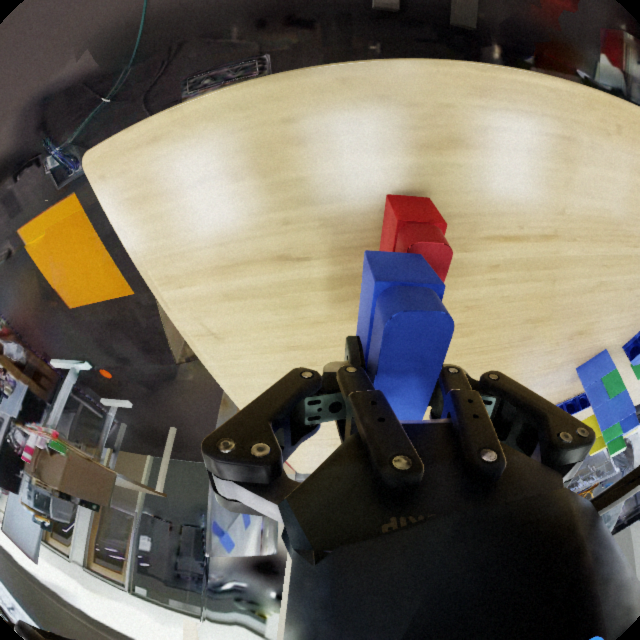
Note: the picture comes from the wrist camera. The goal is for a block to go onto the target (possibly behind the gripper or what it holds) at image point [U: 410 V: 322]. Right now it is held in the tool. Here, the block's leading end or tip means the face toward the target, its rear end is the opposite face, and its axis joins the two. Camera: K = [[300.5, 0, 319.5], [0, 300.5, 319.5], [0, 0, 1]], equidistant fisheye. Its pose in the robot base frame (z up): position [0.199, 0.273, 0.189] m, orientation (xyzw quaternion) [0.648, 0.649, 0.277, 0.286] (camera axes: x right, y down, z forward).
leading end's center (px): (379, 348)
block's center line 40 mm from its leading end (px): (389, 395)
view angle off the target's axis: 49.5°
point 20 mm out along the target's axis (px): (416, 346)
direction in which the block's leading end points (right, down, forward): [0.02, -0.53, 0.85]
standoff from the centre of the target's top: 16.9 mm
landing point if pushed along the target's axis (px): (376, 328)
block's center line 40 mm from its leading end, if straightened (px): (386, 406)
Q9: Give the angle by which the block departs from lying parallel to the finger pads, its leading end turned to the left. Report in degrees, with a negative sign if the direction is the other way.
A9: +2.2
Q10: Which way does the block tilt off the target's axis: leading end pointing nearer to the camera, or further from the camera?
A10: further
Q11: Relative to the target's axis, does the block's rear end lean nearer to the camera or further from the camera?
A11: nearer
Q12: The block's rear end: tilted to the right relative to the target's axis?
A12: yes
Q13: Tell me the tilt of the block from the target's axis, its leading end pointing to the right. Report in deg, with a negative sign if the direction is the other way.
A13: -4.1
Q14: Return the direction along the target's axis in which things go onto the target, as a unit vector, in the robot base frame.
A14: [0.00, 0.00, -1.00]
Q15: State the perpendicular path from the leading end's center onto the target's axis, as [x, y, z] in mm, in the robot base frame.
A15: [-5.8, 22.3, 0.0]
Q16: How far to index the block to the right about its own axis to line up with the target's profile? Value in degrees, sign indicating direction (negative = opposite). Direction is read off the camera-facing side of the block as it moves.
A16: -1.4
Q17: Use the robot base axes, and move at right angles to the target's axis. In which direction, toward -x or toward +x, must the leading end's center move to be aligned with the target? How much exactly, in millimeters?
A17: -x, 5.8 mm
